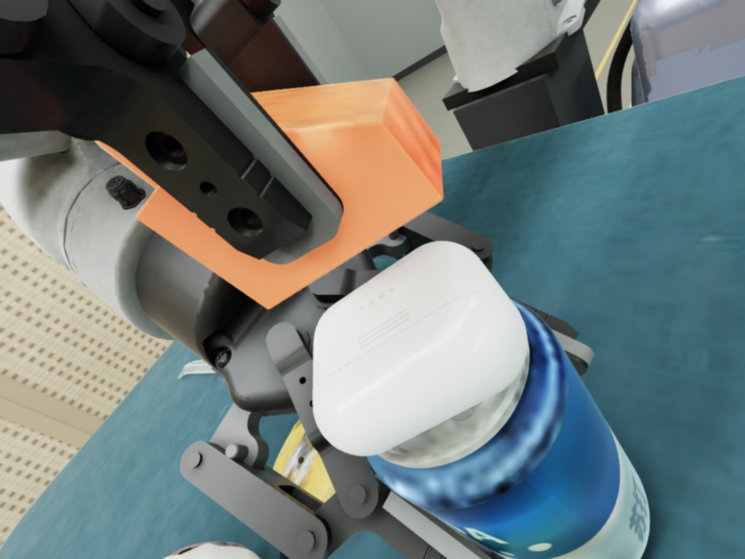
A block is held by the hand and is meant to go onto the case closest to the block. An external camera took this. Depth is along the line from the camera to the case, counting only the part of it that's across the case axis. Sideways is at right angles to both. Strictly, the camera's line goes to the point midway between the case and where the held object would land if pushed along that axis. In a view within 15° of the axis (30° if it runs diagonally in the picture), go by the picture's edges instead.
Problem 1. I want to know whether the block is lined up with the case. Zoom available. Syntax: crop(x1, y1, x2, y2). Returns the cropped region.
crop(220, 80, 600, 460)
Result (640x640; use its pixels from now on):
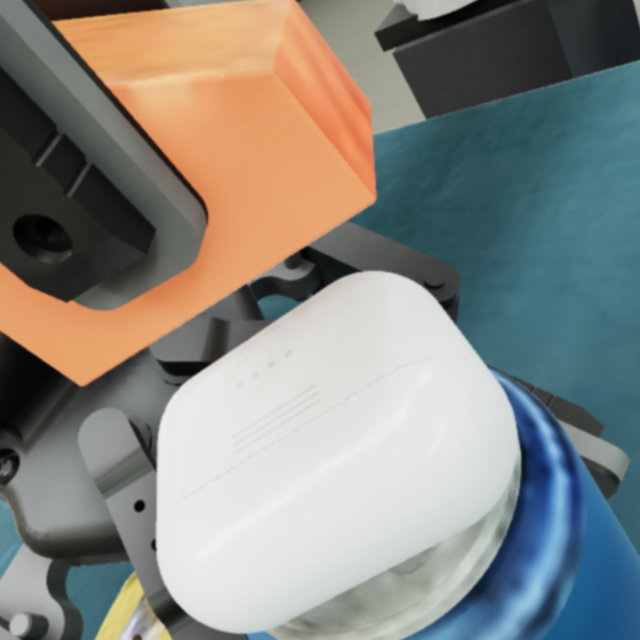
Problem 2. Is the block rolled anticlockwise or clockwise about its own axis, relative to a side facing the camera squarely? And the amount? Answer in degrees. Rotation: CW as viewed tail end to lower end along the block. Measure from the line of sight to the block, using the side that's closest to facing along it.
clockwise, 32°
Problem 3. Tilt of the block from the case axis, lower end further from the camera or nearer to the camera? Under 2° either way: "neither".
nearer
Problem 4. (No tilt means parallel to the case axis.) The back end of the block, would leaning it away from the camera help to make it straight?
No
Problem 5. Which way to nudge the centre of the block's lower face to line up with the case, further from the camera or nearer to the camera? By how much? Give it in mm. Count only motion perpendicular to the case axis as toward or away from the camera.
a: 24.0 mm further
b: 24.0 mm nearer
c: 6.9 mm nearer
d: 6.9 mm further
b
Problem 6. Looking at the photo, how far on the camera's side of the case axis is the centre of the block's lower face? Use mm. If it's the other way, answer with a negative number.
-24.0
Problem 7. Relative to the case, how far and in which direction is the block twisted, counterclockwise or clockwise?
It's twisted 17° clockwise.
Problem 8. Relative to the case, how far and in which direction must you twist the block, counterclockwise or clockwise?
Twist it 17° counterclockwise.
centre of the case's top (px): [269, 395]
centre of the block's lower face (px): [218, 254]
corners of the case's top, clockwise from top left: [159, 393], [360, 257], [445, 397], [156, 566]
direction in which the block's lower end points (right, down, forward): [0.66, 0.59, 0.47]
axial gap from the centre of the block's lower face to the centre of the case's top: 10.7 mm
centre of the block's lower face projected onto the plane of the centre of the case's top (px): [256, 297]
